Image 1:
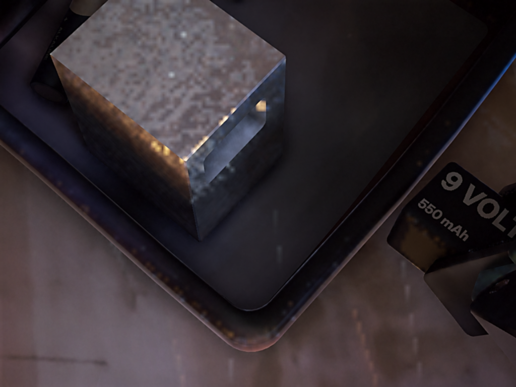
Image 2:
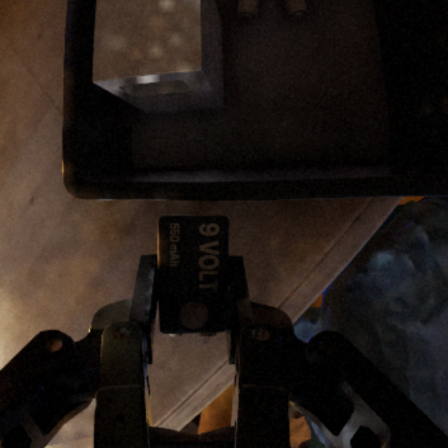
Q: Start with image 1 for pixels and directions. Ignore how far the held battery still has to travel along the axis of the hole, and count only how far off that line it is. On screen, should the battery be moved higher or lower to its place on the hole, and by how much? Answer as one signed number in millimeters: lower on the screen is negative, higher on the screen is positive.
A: -18 mm
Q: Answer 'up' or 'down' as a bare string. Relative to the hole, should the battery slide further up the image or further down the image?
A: down
